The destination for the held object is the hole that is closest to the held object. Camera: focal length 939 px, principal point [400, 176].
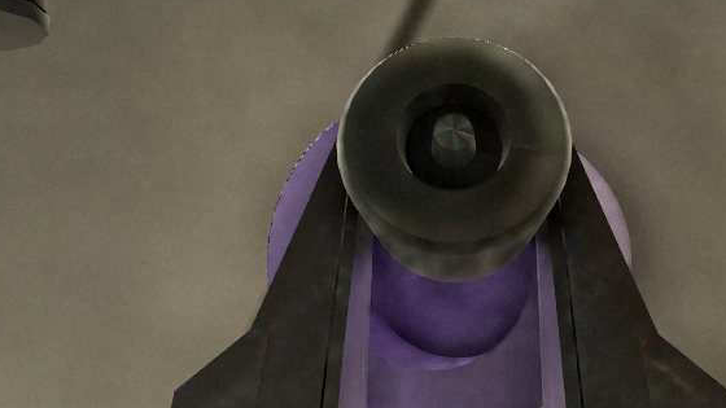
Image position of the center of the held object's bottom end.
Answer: [454, 202]
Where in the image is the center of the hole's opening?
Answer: [426, 262]
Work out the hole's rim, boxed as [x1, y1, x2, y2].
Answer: [327, 155, 533, 370]
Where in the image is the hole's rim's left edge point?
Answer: [327, 261]
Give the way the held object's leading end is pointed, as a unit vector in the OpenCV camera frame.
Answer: [0.06, 0.33, 0.94]
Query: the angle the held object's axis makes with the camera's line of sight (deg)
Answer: 17.8°
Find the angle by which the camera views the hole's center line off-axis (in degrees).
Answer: 16.0°
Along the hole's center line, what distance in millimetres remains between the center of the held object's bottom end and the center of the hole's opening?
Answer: 3.1 mm
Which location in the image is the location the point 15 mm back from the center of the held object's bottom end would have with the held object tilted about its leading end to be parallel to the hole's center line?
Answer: [413, 194]
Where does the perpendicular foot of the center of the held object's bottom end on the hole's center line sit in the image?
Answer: [418, 262]
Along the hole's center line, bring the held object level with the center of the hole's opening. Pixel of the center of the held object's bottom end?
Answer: [461, 203]
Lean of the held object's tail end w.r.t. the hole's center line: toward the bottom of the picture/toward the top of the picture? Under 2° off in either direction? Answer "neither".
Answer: up
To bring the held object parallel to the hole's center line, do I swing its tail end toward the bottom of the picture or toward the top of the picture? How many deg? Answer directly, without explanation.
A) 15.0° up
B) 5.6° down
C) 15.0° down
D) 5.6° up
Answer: C
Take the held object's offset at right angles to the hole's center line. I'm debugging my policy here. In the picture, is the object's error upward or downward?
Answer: Upward
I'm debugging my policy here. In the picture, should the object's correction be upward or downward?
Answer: Downward
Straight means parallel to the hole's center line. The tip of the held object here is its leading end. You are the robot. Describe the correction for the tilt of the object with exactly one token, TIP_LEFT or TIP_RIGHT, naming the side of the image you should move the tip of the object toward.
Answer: TIP_RIGHT
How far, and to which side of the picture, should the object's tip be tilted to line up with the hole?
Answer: 13.6° to the right
